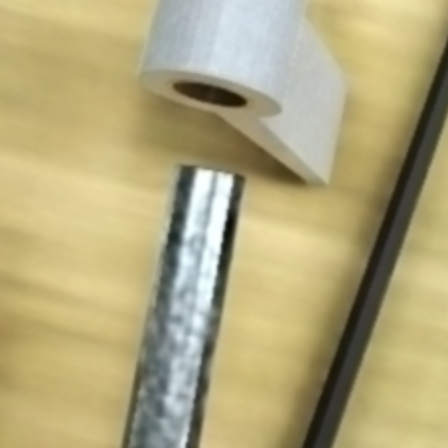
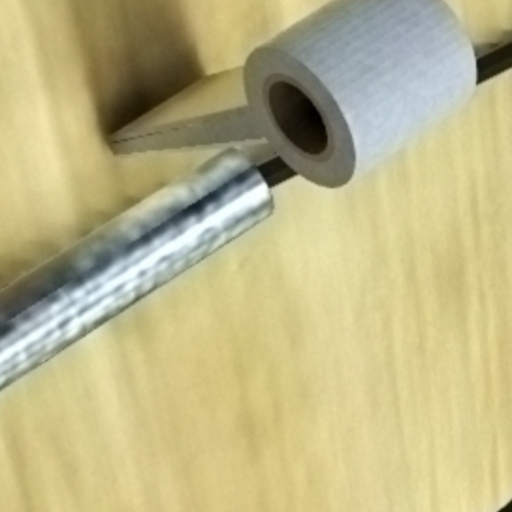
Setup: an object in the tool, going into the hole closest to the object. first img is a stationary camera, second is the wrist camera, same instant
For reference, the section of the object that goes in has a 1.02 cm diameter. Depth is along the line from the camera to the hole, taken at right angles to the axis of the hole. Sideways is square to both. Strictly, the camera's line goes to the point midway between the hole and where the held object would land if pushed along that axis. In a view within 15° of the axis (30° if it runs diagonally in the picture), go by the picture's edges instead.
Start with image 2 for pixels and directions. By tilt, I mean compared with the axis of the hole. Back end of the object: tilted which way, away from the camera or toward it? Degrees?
Away from the camera, 7°
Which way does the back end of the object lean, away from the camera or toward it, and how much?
Away from the camera, 7 degrees.
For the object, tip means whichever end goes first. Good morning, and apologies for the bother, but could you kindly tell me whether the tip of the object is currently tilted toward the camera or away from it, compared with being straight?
Toward
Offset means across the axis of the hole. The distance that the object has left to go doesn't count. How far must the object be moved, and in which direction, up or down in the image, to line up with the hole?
3 mm up
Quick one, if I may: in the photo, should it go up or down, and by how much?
Up, 3 mm
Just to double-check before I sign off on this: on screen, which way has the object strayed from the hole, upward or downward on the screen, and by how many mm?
Downward, 3 mm
